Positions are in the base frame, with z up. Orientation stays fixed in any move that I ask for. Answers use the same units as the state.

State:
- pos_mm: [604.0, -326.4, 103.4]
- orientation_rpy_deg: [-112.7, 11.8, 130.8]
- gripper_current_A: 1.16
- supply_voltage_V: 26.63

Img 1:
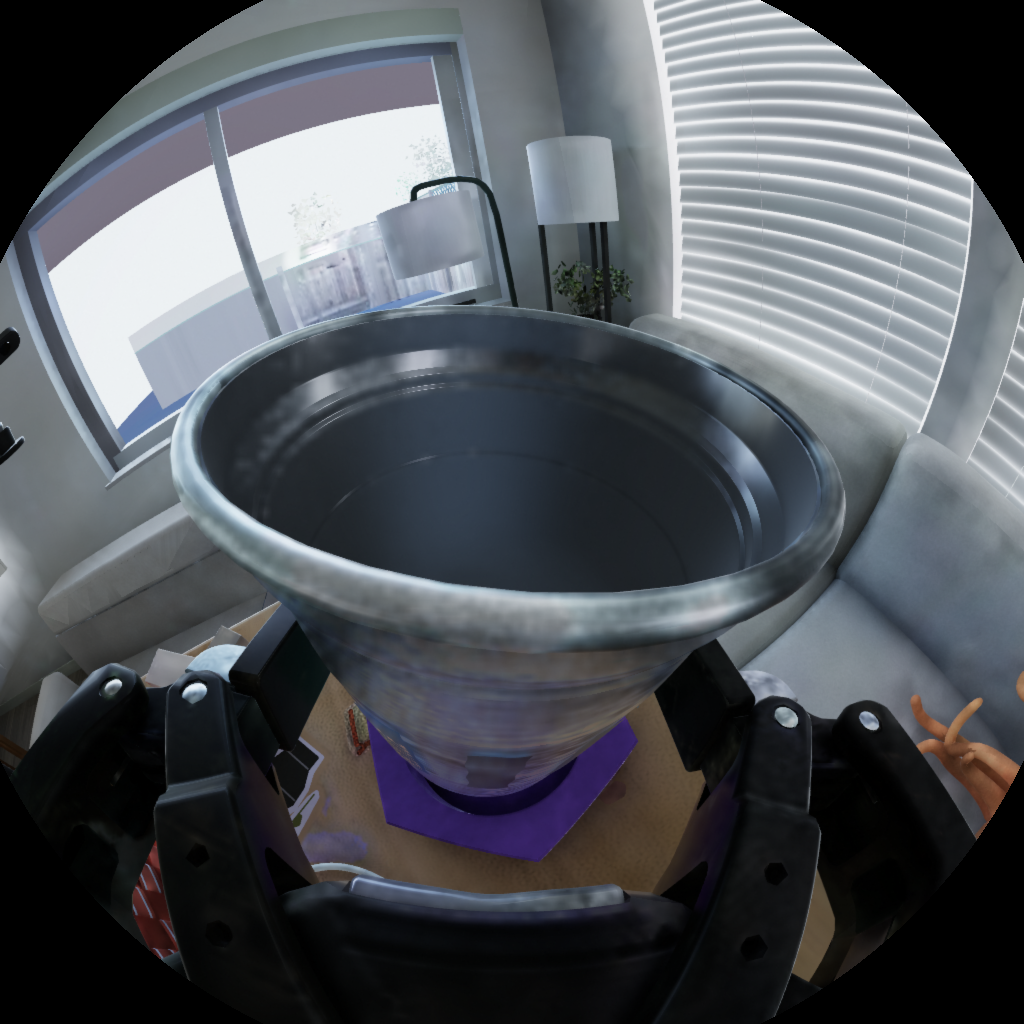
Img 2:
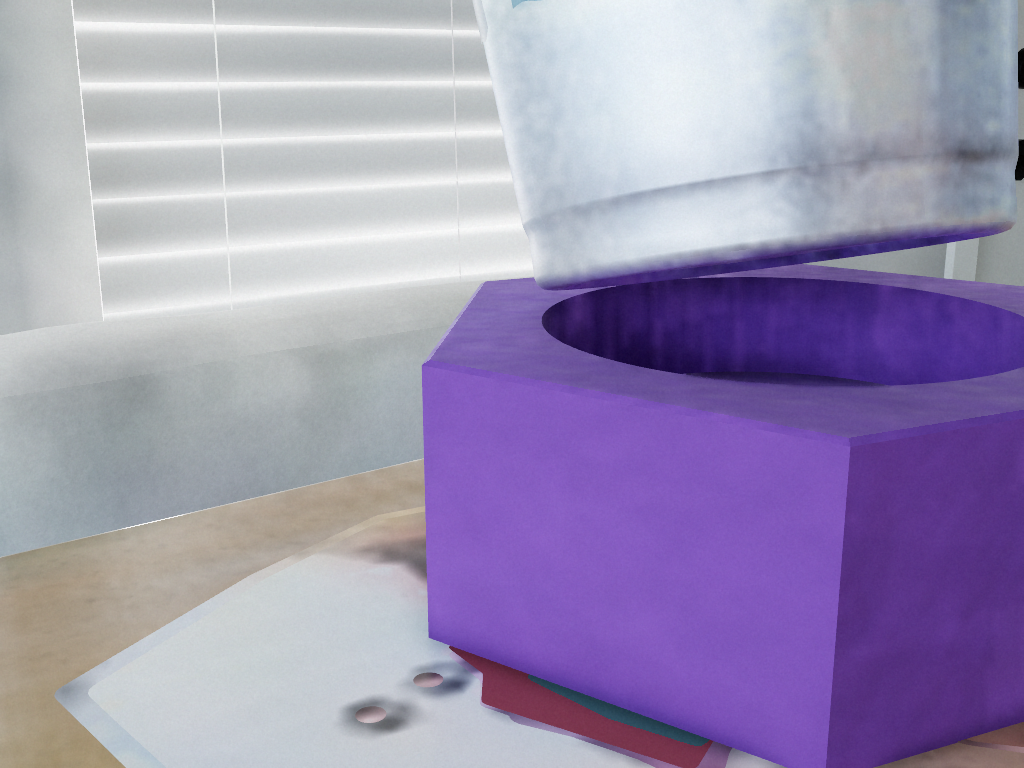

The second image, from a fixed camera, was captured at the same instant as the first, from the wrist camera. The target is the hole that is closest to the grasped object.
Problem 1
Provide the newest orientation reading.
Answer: [-112.7, 11.8, 130.8]
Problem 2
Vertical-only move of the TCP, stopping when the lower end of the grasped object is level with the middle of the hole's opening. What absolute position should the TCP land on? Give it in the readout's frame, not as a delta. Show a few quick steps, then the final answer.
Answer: Now at [604.0, -326.4, 103.4]
Move by [0.0, 0.0, -8.6]
x: 604.0 + 0.0 = 604.0
y: -326.4 + 0.0 = -326.4
z: 103.4 - 8.6 = 94.8
Answer: [604.0, -326.4, 94.8]
